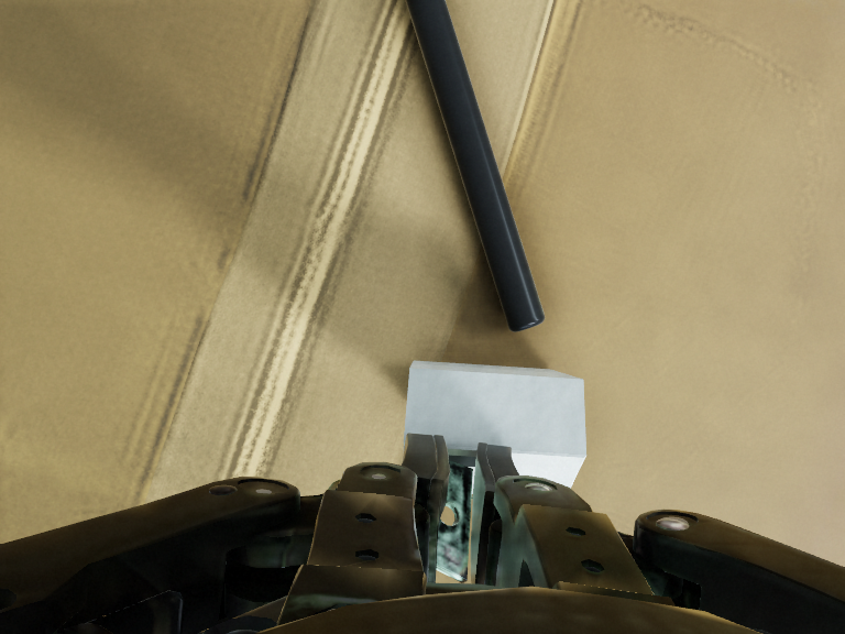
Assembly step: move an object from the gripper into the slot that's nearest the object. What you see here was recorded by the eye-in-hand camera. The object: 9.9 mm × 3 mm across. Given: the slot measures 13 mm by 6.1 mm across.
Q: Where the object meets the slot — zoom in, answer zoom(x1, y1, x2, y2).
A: zoom(360, 390, 550, 580)
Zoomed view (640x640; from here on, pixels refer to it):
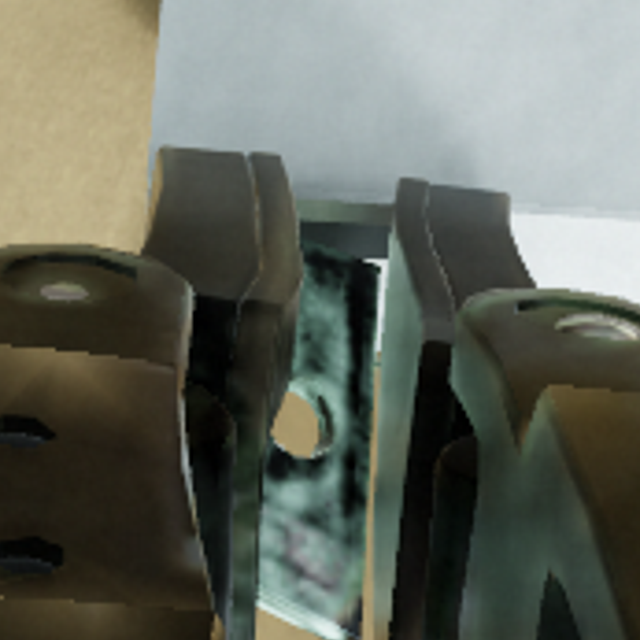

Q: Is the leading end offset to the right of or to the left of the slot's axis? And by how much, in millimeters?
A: right, 0.2 mm

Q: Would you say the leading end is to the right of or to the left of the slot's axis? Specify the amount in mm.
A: right, 0.2 mm

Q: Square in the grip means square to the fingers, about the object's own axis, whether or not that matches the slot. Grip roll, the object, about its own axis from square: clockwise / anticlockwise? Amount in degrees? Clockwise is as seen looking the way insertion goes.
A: clockwise, 20°

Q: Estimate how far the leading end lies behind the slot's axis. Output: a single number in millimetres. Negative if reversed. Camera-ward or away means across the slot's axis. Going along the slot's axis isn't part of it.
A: -2.7

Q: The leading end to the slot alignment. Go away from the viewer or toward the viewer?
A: away

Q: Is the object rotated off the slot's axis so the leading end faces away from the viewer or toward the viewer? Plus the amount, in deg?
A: toward, 1°

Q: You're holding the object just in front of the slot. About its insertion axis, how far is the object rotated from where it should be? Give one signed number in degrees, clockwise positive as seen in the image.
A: +21°

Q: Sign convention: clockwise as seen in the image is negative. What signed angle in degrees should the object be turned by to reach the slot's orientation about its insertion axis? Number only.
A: 21

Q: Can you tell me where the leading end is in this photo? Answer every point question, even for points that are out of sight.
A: [307, 236]

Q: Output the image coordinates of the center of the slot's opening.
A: [304, 237]

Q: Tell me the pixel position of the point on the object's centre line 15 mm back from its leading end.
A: [294, 462]

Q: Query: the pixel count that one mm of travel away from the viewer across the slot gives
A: 5.6

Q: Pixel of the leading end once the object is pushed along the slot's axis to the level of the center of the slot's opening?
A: [308, 222]

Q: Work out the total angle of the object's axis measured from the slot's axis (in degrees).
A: 1°
